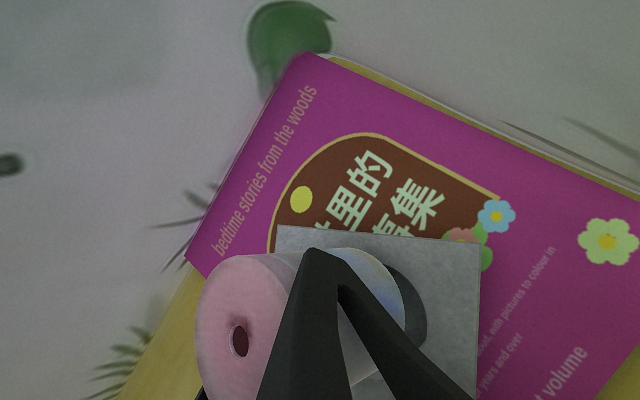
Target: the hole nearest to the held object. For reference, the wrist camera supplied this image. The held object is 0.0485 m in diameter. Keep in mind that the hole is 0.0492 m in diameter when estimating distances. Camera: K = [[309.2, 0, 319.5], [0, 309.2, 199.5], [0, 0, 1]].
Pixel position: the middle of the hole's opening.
(367, 318)
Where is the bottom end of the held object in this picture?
(350, 307)
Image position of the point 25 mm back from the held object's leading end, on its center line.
(310, 319)
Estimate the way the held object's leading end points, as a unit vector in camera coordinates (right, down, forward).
[0.63, 0.09, 0.77]
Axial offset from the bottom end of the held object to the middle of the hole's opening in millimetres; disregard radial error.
12 mm
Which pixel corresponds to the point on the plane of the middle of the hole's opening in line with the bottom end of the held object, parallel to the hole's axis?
(358, 302)
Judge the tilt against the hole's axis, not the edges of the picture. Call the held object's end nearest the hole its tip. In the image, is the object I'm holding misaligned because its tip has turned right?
Yes
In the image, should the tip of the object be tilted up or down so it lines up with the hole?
down
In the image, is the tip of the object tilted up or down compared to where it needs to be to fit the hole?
up
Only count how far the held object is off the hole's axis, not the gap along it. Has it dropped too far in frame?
No
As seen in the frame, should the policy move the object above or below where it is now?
Below
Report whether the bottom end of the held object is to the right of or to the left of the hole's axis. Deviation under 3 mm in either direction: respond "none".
Left
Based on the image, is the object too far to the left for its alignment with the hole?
Yes
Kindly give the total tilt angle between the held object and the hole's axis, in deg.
16
